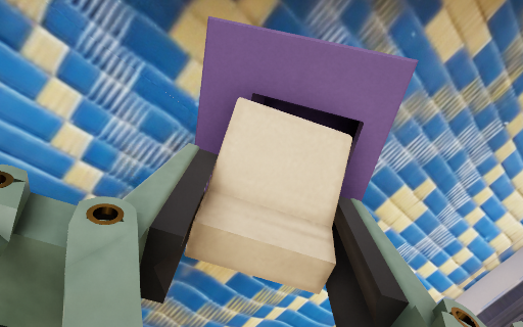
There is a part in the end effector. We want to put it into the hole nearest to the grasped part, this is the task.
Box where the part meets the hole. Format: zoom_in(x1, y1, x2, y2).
zoom_in(160, 30, 400, 270)
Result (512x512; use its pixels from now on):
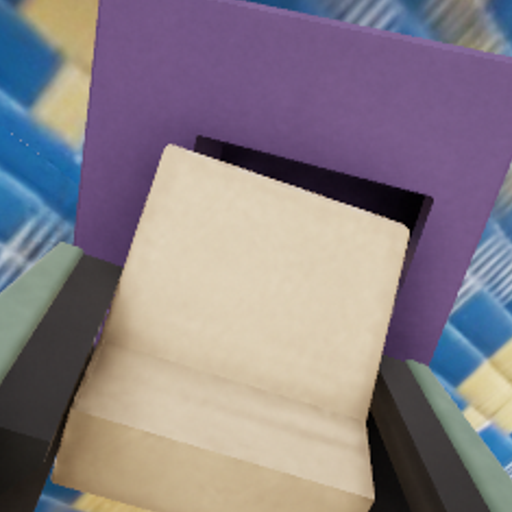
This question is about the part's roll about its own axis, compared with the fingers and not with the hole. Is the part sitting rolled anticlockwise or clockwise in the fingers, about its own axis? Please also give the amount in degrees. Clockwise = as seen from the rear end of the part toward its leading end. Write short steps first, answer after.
Across its leading end, its midline runs from (132, 258) to (355, 331)
Square in the fingers, that would run from (133, 255) to (354, 334)
So it's rolled about 2° anticlockwise
Answer: anticlockwise, 2°
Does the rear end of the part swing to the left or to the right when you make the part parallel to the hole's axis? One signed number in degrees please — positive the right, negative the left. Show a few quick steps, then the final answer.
Leading end at (246, 295)
30 mm back along its center line: (248, 369)
If it were straight, that would be at (197, 362)
The difference has a component of 50.1 px to the right
At about 6.16 px/mm, that's 50.1 / 6.16 = 8.1 mm
Its rear end leans asin(8.1 / 30) = 16° that way, so its leading end points to the left
Answer: -16
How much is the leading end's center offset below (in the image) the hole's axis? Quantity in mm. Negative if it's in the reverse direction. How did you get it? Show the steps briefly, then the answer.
Leading end at (246, 295), hole at (281, 275)
Gap along the axis ≈ 15.5 mm
Pushed straight in, it lands at (263, 271)
Its miss has a component of 2.1 px toward the top of the picture
Scale that way ≈ 4.18 px/mm
Offset = 2.1 / 4.18 = 0.5 mm
Answer: -0.5
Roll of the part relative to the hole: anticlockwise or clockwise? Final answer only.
clockwise
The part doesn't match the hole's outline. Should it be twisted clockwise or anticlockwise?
anticlockwise
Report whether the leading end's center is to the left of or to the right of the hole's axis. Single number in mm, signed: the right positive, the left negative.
-4.0
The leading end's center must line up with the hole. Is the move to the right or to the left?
right
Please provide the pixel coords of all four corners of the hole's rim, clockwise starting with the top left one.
(196, 134), (434, 197), (359, 406), (159, 337)
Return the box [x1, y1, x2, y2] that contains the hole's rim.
[159, 134, 434, 406]
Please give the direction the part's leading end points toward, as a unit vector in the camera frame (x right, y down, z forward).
[0.03, -0.37, 0.93]
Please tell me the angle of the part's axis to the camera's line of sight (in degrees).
22°
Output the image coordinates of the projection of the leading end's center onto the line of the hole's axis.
(265, 300)
